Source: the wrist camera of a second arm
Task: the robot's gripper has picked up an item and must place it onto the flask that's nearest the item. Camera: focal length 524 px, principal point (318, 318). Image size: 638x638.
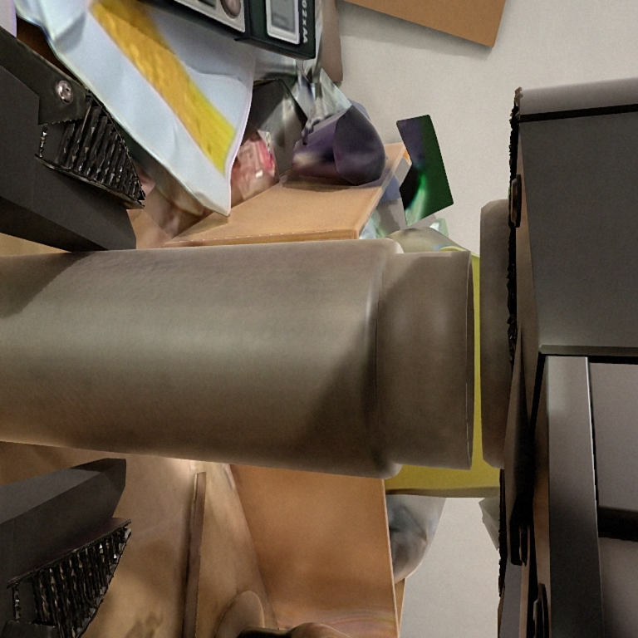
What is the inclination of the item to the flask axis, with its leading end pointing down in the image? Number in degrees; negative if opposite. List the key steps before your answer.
Leading end at (482, 333)
10 mm back along its center line: (527, 333)
If it were straight, that would be at (527, 333)
The difference has a component of 0.2 px up in the image
At about 4.29 px/mm, that's 0.2 / 4.29 = 0.0 mm
Its back end leans asin(0.0 / 10) = 0° that way
Answer: 0
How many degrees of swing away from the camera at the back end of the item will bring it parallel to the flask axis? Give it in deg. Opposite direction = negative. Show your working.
If it were straight, the item would be seen about 89° from end-on
It's seen about 89° from end-on
Its back end leans 89 - 89 = 0°
Answer: 0
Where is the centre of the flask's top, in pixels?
(471, 361)
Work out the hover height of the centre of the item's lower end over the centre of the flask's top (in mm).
2.8 mm
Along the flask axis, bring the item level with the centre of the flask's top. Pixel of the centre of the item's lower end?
(470, 333)
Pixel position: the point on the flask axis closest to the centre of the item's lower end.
(483, 361)
